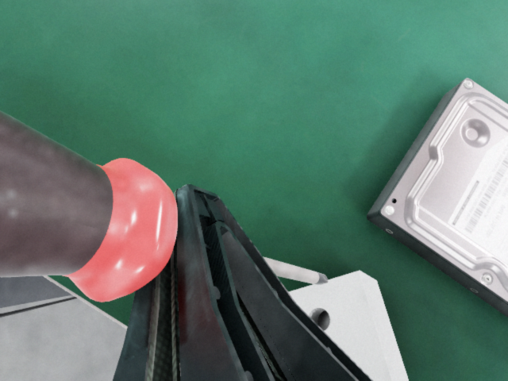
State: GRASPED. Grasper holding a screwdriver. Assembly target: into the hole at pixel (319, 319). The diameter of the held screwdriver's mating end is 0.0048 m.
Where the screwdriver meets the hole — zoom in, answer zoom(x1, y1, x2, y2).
zoom(280, 230, 420, 370)
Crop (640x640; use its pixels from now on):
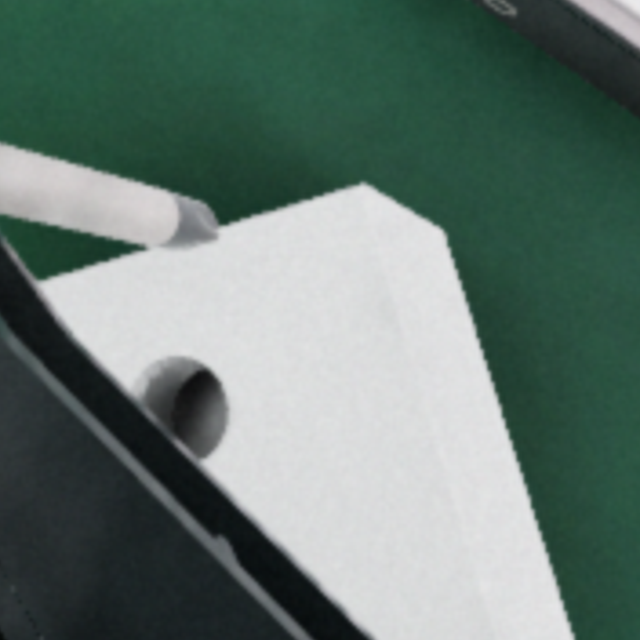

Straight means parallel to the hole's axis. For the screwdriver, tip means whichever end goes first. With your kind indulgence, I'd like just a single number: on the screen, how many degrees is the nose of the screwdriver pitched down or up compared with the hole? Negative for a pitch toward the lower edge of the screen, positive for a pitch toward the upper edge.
+2°

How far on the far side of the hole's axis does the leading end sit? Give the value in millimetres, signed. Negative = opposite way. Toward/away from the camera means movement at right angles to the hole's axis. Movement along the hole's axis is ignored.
-9.4

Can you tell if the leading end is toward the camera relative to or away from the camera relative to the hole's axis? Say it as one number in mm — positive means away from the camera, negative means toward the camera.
-9.4

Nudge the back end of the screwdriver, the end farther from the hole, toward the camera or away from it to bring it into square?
Toward the camera
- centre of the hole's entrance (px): (177, 410)
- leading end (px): (214, 232)
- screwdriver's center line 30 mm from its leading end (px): (69, 192)
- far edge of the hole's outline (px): (129, 395)
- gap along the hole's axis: 27.2 mm
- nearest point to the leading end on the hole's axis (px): (73, 392)
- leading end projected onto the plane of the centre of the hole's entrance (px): (302, 269)
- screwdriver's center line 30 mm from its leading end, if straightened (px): (84, 179)
